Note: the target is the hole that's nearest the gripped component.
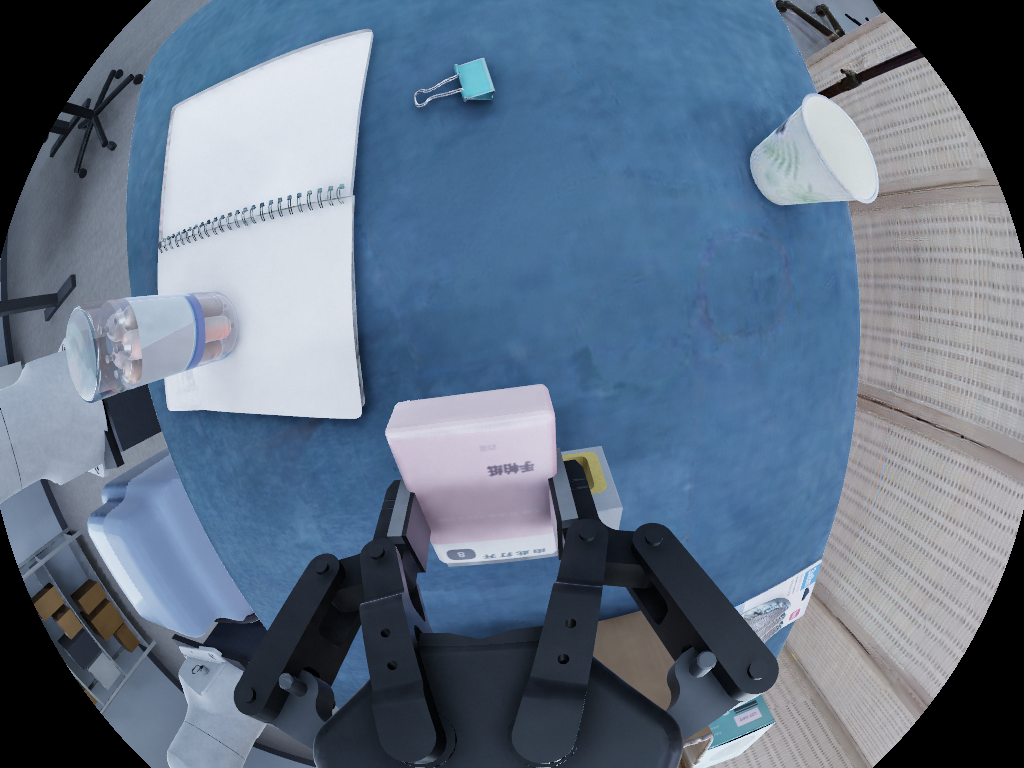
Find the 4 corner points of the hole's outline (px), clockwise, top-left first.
(485, 468), (585, 455), (595, 489), (486, 504)

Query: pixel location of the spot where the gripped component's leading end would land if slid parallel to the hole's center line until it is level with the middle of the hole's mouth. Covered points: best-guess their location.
(499, 544)

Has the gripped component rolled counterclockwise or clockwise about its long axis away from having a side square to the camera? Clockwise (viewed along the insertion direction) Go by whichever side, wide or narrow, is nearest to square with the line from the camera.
Clockwise

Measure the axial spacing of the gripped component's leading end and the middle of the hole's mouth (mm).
1.2 mm

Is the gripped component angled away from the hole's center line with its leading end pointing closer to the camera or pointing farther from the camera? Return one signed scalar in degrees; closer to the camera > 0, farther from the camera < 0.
5

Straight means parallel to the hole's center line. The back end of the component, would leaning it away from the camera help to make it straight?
No

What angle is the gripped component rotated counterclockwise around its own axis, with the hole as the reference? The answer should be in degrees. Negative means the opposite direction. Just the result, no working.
0

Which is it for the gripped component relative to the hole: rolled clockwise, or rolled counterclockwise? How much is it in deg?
0 degrees

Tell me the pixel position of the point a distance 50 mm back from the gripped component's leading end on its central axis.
(479, 462)

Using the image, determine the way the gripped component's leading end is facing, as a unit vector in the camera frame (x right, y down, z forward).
[0.12, 0.86, 0.49]

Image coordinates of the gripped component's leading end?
(498, 542)

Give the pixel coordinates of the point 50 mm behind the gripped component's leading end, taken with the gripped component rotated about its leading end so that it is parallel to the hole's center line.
(479, 471)

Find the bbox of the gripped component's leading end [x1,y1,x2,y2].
[442, 518, 558, 565]

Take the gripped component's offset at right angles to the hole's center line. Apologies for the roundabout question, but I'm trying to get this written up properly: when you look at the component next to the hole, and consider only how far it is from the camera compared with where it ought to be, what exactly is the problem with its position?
It's too close to the camera

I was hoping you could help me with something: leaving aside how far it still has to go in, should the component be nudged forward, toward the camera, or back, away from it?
back

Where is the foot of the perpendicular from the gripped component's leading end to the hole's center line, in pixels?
(538, 477)

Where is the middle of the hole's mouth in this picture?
(538, 479)

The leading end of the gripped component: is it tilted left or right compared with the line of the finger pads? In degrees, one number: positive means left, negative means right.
0
